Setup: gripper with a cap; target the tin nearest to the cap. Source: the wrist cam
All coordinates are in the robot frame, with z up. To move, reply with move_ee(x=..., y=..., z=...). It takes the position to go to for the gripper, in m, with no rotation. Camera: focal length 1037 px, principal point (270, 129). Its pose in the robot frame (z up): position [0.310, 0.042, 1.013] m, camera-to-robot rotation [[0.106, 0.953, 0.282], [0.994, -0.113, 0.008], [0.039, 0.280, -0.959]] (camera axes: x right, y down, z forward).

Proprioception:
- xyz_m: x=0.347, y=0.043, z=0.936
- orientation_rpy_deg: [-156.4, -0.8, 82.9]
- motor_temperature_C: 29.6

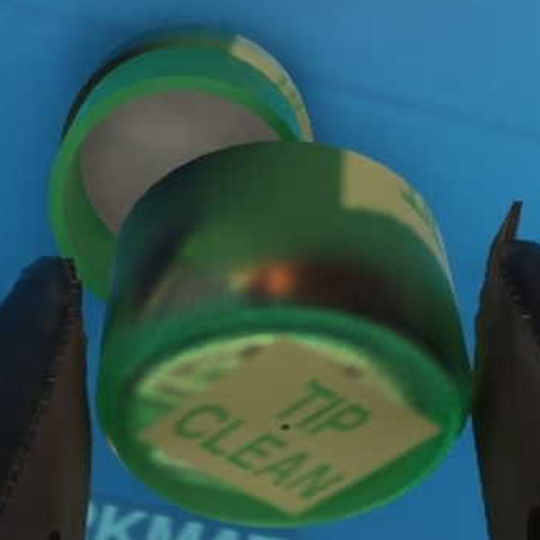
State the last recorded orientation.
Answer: [-156.4, -0.8, 82.9]

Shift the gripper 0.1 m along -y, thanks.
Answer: move_ee(x=0.347, y=-0.057, z=0.936)

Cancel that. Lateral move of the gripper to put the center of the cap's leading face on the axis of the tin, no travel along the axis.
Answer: move_ee(x=0.343, y=0.034, z=0.936)
